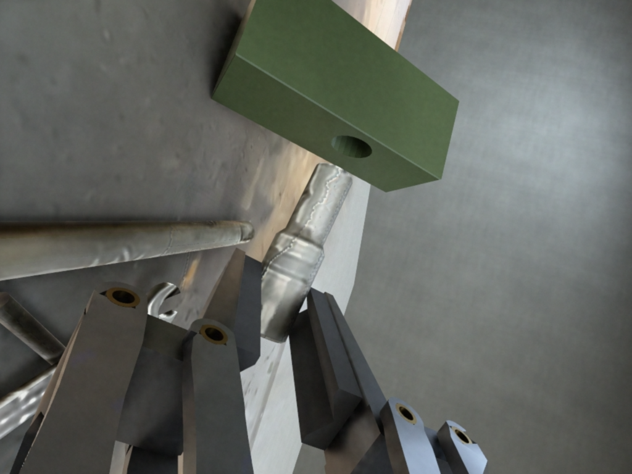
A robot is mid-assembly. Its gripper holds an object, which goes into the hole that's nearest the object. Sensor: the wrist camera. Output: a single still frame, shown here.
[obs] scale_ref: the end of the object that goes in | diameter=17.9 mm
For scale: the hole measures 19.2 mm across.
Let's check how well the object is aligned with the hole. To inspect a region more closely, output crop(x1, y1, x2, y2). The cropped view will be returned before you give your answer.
crop(230, 80, 480, 330)
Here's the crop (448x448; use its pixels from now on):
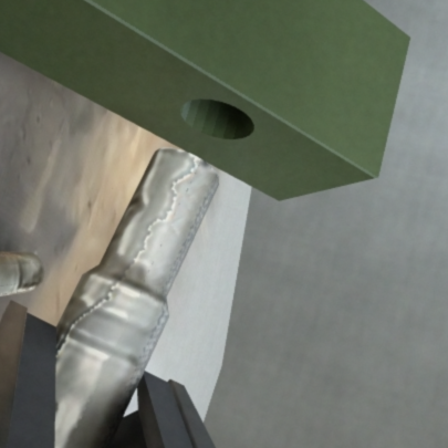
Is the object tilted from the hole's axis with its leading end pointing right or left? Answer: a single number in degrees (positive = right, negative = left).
8
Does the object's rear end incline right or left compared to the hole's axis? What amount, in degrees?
8 deg left
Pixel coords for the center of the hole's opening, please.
(217, 120)
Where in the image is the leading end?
(187, 166)
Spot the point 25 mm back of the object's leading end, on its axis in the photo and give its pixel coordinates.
(144, 255)
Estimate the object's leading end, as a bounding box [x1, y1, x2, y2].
[154, 146, 220, 185]
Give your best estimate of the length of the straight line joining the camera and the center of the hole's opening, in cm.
16.4 cm
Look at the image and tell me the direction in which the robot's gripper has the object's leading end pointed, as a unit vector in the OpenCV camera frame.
[0.42, -0.89, 0.18]
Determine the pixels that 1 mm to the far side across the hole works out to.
1.9
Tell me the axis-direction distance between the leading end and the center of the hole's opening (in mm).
14
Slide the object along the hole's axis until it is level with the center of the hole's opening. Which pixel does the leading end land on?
(202, 115)
